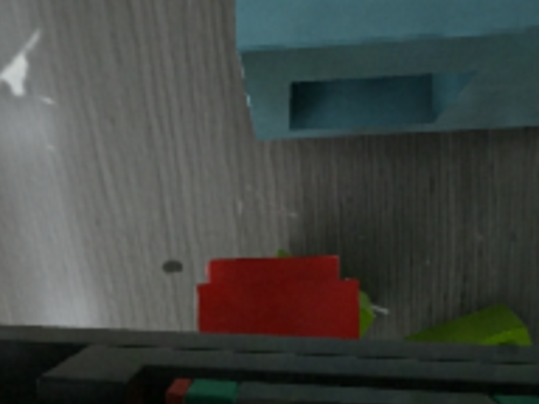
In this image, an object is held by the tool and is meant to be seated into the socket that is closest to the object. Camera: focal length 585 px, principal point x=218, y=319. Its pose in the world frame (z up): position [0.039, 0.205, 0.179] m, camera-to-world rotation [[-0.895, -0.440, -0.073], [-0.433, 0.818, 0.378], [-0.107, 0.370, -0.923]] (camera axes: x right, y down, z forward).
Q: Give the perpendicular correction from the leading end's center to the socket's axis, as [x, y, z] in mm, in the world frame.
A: [-19.8, -10.7, -0.8]

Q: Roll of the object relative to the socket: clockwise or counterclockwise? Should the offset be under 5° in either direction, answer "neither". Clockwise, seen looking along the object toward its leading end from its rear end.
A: clockwise

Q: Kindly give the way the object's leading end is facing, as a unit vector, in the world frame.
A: [0.47, -0.82, -0.32]

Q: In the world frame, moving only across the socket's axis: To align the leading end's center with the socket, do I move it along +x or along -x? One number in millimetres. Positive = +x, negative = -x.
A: -19.8

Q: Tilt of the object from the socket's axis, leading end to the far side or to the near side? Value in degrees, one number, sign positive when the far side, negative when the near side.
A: 0
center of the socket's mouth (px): x=370, y=105
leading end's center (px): x=267, y=260
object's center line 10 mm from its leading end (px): x=268, y=305
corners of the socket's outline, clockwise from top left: x=290, y=82, x=479, y=70, x=433, y=123, x=289, y=130
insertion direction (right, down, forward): [-0.02, -1.00, -0.05]
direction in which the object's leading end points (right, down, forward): [-0.03, -1.00, -0.05]
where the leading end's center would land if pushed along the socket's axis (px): x=264, y=110
